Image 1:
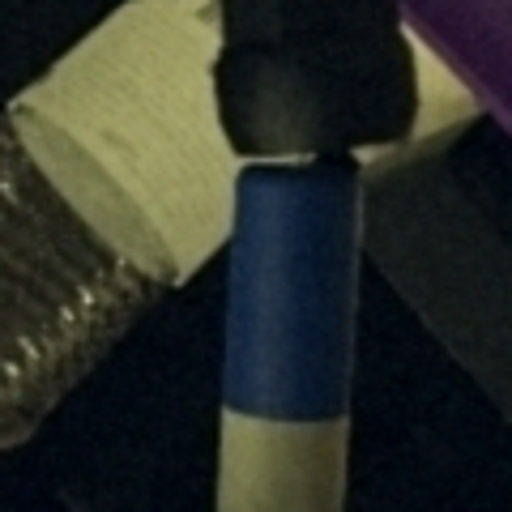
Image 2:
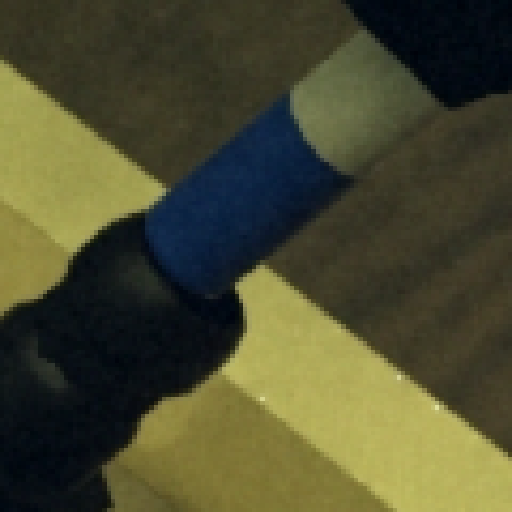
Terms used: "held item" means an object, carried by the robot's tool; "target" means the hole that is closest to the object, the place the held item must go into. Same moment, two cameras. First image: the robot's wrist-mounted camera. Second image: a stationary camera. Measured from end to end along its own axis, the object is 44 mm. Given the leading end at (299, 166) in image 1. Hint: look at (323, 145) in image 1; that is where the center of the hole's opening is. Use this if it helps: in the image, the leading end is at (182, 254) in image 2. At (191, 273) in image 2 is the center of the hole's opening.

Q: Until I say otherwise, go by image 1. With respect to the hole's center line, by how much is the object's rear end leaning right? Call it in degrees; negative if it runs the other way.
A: -10

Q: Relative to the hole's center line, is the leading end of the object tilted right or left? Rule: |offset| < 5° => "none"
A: Right

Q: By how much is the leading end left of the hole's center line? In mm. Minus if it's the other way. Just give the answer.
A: 1.8

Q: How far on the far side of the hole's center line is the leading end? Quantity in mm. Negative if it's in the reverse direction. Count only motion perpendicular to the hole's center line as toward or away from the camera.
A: -1.7

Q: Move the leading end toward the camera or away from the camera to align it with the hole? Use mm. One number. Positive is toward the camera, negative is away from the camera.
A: -1.7
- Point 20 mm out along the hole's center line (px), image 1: (356, 424)
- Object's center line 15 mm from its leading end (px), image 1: (287, 380)
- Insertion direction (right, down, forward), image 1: [-0.13, -0.94, -0.30]
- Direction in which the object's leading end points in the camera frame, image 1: [0.04, -0.95, -0.32]
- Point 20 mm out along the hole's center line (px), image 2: (381, 112)
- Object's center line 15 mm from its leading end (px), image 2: (315, 144)
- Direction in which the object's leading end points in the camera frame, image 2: [-0.67, 0.52, 0.52]
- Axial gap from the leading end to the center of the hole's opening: 1.1 mm
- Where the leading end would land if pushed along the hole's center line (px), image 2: (171, 263)
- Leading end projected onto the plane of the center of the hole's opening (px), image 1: (297, 150)
